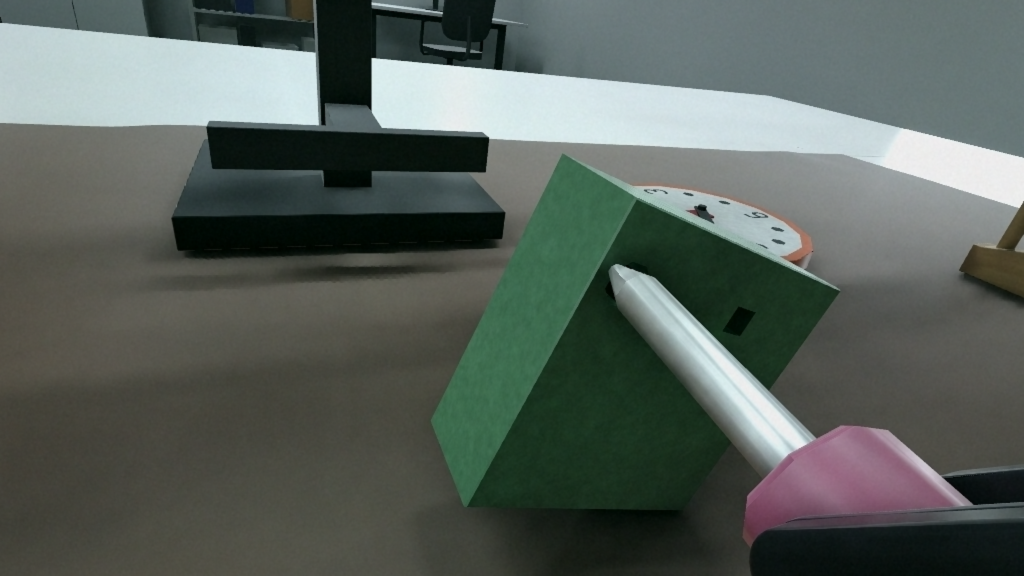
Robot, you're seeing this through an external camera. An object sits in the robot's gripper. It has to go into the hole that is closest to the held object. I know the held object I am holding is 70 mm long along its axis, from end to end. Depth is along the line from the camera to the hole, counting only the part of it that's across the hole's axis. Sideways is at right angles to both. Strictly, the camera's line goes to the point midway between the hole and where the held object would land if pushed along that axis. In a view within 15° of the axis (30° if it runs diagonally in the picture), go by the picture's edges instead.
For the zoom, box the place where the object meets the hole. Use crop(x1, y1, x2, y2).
crop(500, 170, 740, 410)
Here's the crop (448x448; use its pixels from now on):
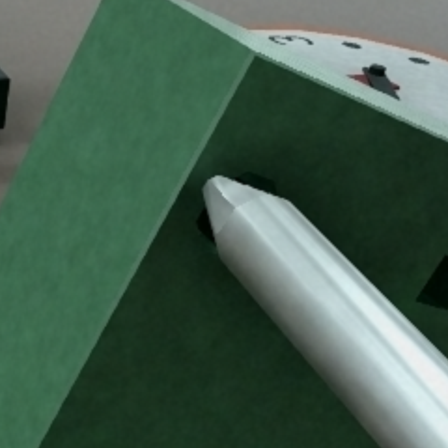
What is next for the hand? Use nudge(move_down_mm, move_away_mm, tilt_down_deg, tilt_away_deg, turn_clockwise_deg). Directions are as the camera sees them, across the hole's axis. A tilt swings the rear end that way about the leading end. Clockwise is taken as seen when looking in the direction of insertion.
nudge(0.6, 6.2, -5, -4, 0)
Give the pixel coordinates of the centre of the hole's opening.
(238, 215)
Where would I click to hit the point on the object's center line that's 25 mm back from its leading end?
(387, 374)
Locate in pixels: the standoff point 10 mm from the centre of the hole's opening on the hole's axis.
(301, 269)
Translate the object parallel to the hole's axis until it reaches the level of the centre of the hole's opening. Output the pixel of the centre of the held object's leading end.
(206, 179)
